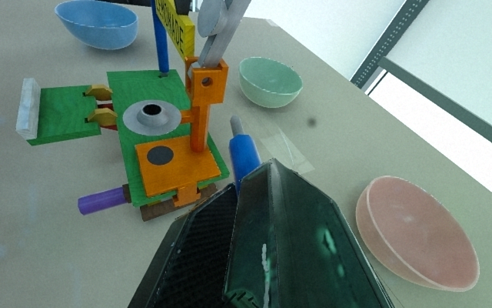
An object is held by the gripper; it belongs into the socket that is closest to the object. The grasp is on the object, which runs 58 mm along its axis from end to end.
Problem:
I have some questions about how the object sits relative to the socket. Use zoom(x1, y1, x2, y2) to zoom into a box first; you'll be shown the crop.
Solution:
zoom(140, 50, 270, 180)
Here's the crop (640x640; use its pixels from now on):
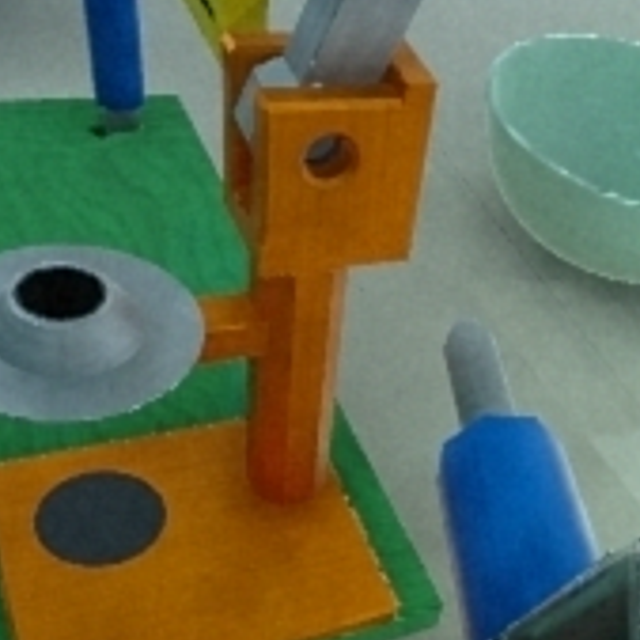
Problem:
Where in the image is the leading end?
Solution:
(465,329)
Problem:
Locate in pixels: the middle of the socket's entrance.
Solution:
(329,160)
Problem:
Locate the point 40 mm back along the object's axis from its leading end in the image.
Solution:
(529,578)
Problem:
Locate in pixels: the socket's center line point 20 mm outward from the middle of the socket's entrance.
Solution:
(388,257)
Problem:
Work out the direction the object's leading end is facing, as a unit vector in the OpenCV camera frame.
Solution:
[-0.18, -0.67, 0.72]
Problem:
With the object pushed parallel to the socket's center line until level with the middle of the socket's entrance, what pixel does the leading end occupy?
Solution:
(358,160)
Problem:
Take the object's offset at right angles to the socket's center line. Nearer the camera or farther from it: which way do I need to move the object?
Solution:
Nearer the camera.
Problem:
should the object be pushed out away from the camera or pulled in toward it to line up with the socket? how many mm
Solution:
pulled in toward the camera, 2.4 mm
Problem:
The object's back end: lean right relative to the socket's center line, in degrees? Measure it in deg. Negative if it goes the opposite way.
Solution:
-10
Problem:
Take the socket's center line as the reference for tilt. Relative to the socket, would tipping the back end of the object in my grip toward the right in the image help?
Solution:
Yes
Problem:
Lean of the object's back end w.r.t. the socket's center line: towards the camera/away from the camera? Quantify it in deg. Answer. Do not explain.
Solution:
Towards, 19°
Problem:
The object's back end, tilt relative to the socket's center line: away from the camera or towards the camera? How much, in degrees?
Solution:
Towards, 19°
